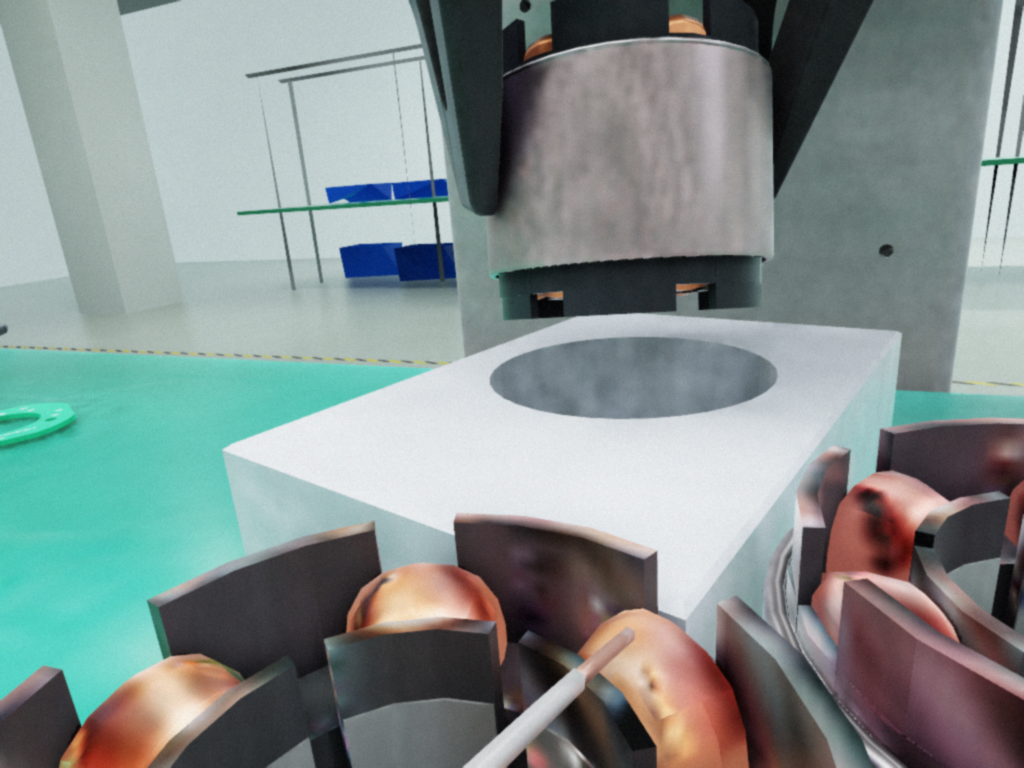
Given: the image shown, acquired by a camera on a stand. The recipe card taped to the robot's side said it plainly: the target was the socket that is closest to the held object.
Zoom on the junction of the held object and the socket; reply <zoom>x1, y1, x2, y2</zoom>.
<zoom>390, 0, 990, 600</zoom>
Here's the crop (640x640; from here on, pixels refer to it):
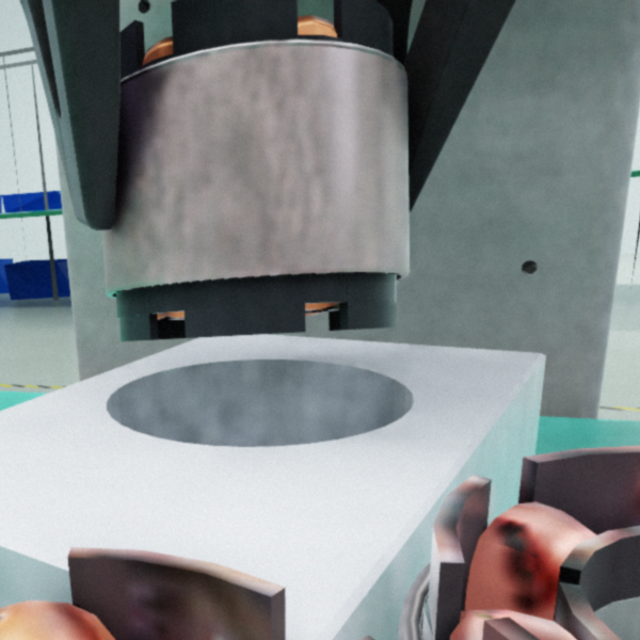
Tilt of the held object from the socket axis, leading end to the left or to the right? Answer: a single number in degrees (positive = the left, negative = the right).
-1
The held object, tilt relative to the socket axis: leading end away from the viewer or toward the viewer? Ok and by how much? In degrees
12 deg toward
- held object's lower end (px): (253, 334)
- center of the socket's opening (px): (253, 394)
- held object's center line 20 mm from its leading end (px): (248, 200)
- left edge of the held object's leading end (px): (121, 341)
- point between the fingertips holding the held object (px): (243, 221)
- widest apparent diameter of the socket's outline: 307 px
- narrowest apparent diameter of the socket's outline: 87 px
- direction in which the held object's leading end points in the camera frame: [0.05, 0.99, 0.10]
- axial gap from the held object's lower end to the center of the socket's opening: 9.5 mm
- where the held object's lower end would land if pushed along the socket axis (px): (254, 394)
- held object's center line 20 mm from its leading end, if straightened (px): (250, 197)
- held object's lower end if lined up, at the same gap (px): (252, 334)
